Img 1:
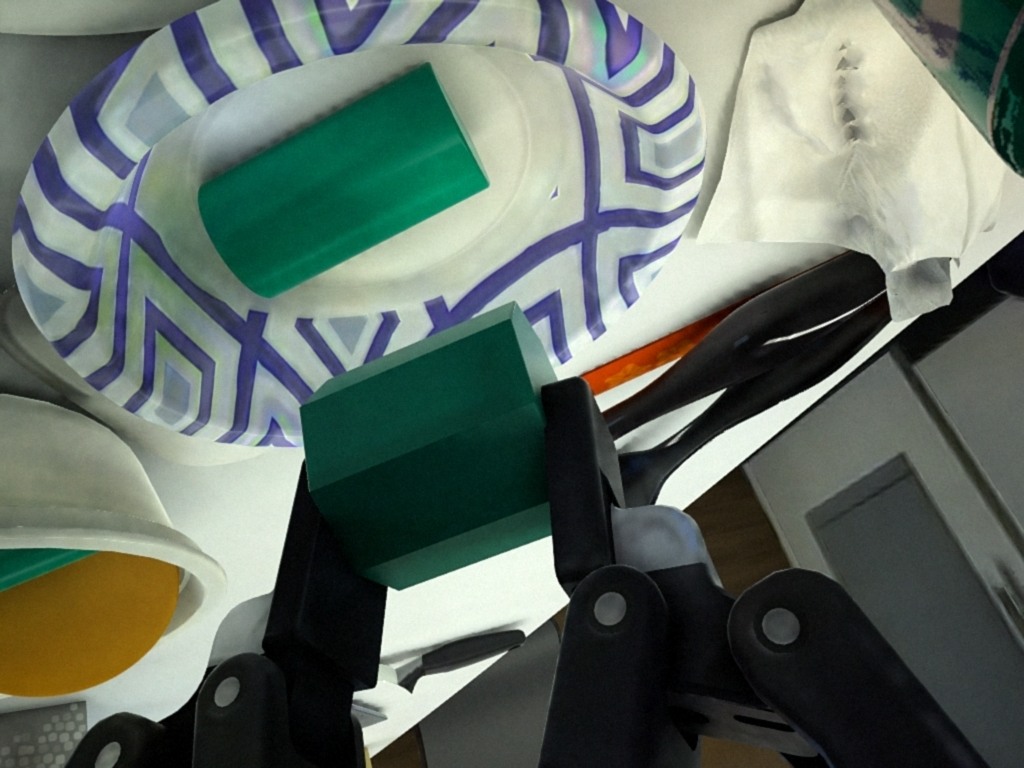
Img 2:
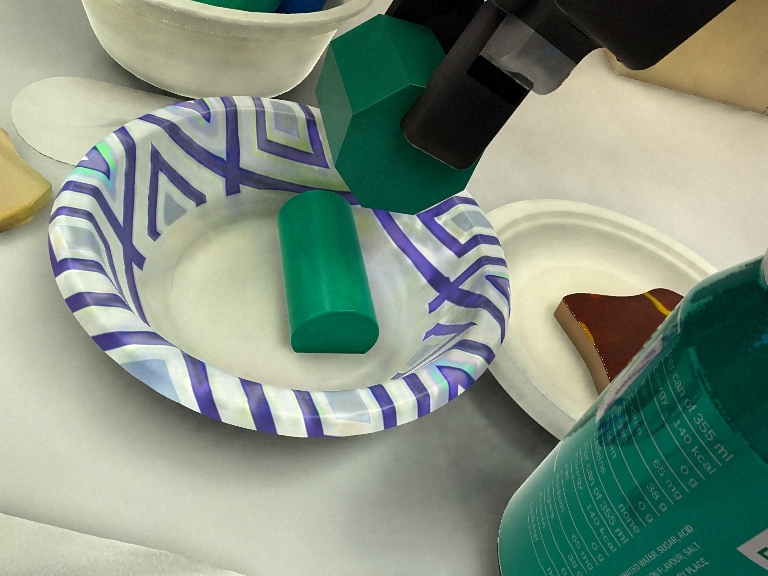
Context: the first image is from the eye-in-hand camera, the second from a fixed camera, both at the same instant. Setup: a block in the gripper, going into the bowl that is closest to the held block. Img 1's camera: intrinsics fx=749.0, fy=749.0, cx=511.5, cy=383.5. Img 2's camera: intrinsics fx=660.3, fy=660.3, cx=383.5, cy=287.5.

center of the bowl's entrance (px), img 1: (406, 285)
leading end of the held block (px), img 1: (435, 360)
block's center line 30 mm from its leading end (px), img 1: (468, 498)
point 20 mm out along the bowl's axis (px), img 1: (428, 355)
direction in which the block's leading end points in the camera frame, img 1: [-0.25, -0.83, 0.50]
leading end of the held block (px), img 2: (374, 170)
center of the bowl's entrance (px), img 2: (304, 229)
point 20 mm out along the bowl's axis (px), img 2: (316, 182)
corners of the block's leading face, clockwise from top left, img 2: (334, 128), (389, 139), (418, 216), (356, 207)
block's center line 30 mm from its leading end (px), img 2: (410, 82)
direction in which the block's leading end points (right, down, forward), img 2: [-0.33, 0.70, 0.63]
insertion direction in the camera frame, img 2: [-0.27, 0.68, 0.68]
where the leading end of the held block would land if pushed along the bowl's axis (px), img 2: (350, 243)
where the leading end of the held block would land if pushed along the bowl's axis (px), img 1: (398, 241)

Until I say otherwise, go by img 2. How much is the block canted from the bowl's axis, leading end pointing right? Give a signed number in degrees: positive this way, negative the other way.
-3

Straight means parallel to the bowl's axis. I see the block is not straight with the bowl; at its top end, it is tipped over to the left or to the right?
It is tipped to the right.

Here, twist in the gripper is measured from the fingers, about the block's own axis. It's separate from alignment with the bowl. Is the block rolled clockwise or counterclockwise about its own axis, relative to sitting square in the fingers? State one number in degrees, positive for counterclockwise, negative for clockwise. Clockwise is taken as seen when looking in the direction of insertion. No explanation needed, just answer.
-2

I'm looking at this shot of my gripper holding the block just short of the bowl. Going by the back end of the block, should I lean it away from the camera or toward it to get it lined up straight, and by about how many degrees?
Toward the camera, 3°

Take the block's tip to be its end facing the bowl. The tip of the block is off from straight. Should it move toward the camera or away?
away
